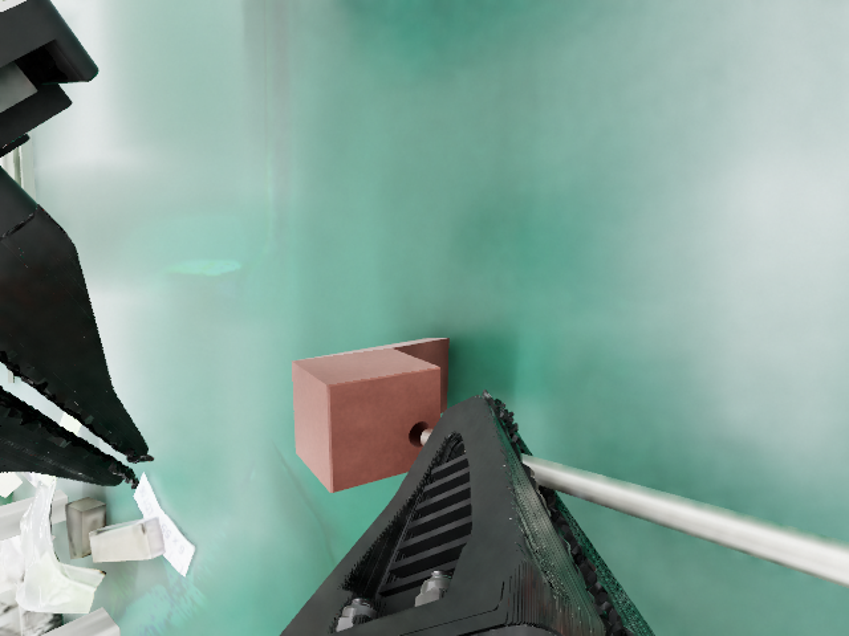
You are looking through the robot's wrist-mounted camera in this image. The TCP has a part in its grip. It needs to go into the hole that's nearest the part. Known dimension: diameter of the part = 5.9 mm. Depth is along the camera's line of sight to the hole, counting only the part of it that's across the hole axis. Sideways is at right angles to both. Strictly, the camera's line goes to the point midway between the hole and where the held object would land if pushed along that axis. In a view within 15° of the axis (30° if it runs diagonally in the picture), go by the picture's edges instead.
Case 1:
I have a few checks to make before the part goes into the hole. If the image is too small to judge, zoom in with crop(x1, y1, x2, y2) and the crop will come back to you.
crop(320, 380, 460, 520)
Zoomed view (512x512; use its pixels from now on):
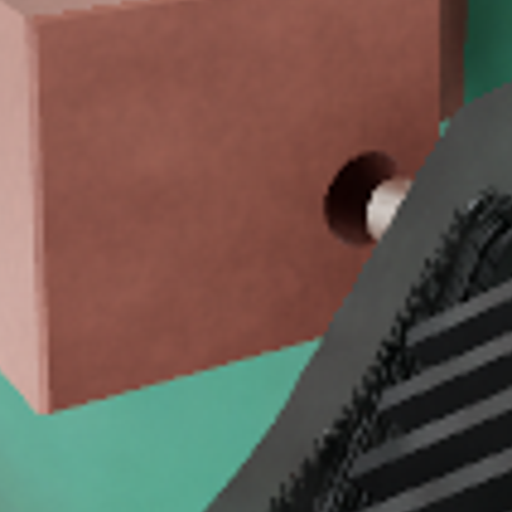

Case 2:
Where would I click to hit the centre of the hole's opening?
[366, 199]

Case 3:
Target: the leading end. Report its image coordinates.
[392, 211]

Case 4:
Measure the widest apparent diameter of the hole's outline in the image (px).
99

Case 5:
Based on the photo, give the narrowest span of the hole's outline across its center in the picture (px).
77

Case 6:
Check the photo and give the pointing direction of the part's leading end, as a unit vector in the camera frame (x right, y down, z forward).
[-0.53, 0.04, 0.85]

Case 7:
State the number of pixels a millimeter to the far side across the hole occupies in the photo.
8.8

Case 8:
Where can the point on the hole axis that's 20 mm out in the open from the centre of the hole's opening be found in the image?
[491, 279]

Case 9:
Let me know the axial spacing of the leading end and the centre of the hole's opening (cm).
0.68

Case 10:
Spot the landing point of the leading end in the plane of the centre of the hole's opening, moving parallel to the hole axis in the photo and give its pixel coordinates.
[353, 186]

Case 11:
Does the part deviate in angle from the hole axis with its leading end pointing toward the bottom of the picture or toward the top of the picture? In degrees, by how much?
Can't tell exactly from this view: somewhere between 15° up and 14° down. I'd look again from closer, or from another side.

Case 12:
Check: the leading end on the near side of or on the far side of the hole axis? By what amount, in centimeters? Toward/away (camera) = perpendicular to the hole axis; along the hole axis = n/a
0.21 cm to the near side

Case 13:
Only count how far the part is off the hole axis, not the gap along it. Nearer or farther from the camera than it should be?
nearer
